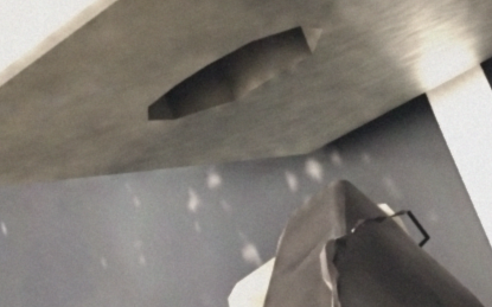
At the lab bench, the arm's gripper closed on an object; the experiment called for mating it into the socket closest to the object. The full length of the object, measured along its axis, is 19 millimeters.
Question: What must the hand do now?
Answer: Swing the object's back end 4° left and 9° away from the camera, pivoting on its leading end. Then push it straight in.
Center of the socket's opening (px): (234, 76)
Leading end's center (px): (302, 245)
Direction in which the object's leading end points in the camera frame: [-0.44, -0.85, 0.28]
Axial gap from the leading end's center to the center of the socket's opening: 16.0 mm
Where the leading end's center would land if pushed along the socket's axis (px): (233, 77)
